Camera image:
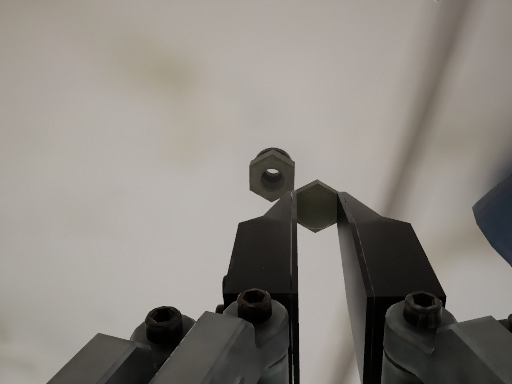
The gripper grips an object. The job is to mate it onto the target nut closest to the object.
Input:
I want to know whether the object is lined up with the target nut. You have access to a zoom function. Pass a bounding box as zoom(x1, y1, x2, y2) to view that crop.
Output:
zoom(210, 80, 420, 290)
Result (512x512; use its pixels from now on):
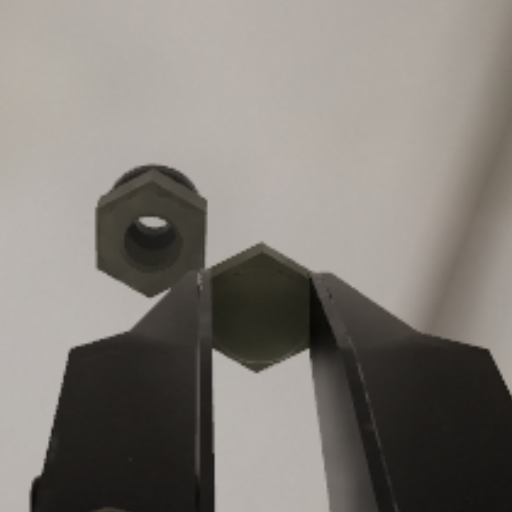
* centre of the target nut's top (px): [150, 242]
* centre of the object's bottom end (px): [258, 300]
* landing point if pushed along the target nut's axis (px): [255, 259]
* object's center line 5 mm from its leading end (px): [260, 317]

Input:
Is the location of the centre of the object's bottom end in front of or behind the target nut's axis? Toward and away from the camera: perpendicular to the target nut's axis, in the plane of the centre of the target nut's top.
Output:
behind

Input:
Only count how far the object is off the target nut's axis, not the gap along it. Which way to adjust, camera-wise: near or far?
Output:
Near.

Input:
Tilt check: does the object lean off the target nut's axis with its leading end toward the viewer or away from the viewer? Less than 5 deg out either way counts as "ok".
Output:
ok
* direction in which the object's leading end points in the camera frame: [0.07, -0.36, 0.93]
